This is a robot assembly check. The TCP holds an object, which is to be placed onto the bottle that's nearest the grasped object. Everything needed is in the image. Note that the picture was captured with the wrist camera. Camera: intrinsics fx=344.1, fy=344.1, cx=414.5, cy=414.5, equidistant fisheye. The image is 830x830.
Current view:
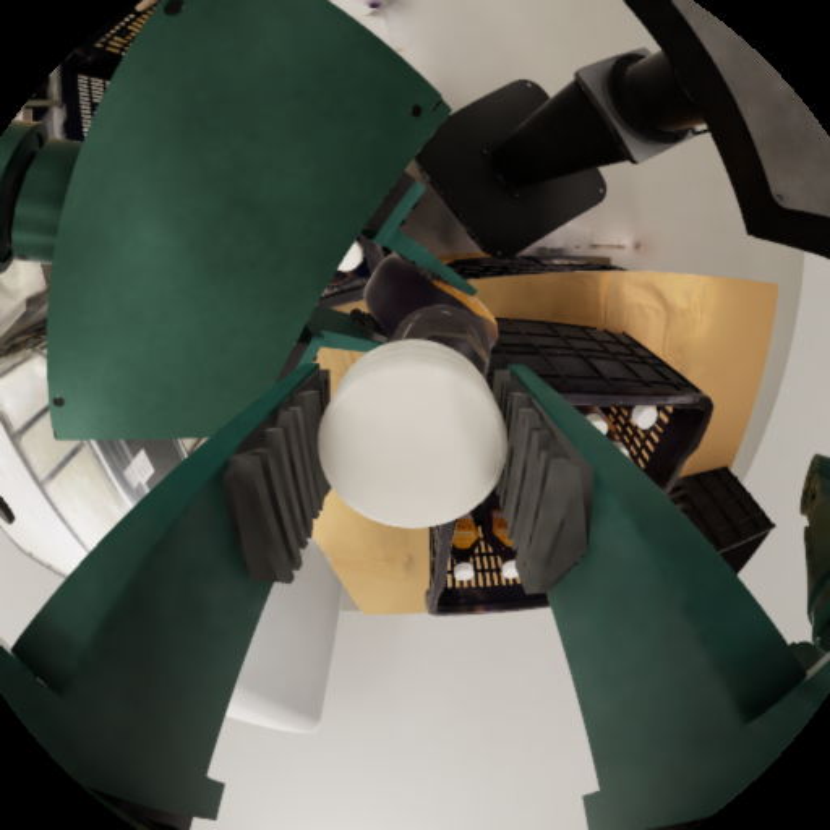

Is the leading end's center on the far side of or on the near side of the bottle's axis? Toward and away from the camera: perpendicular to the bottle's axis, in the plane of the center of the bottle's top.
near side

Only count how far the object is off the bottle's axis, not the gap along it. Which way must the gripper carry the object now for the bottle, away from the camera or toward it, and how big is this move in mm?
Away from the camera, 6.1 mm.

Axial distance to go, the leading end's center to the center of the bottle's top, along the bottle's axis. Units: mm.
36.1 mm

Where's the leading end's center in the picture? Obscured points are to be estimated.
[413, 416]

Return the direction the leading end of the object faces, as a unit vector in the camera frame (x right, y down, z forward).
[0.00, -0.40, 0.92]

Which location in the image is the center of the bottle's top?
[444, 374]

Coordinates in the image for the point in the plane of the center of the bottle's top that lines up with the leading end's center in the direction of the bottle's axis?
[415, 359]

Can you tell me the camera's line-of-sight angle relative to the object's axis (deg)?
24°

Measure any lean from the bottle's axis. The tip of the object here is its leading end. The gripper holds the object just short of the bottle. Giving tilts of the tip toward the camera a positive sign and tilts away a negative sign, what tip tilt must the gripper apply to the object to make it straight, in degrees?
+7°

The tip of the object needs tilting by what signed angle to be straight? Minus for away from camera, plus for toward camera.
+7°

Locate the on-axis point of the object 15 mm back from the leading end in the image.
[412, 448]
